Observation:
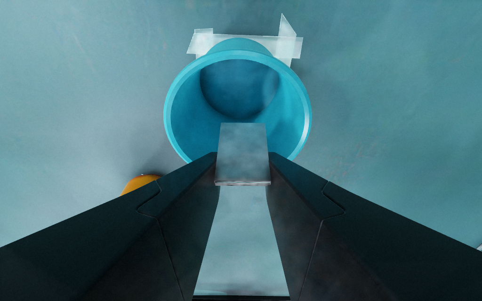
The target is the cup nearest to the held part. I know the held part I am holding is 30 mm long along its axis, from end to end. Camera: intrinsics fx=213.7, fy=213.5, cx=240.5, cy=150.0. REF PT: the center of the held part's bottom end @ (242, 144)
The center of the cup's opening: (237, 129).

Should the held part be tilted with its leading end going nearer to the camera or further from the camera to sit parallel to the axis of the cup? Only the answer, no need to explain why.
further
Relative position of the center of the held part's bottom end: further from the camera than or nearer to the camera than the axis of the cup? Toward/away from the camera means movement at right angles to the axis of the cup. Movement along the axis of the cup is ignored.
further
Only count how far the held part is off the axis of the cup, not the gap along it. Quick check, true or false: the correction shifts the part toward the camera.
True
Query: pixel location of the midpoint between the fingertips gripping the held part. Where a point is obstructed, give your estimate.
(246, 159)
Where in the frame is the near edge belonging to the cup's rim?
(237, 57)
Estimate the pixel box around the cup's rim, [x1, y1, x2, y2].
[169, 59, 306, 177]
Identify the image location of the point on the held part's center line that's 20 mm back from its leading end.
(242, 180)
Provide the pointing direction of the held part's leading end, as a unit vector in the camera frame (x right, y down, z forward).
[0.01, -0.73, 0.68]
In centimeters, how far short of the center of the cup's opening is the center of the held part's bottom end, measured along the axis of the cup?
0.39 cm
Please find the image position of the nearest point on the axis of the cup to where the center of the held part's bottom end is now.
(237, 134)
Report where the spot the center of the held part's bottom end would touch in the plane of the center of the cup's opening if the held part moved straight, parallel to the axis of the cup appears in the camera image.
(242, 140)
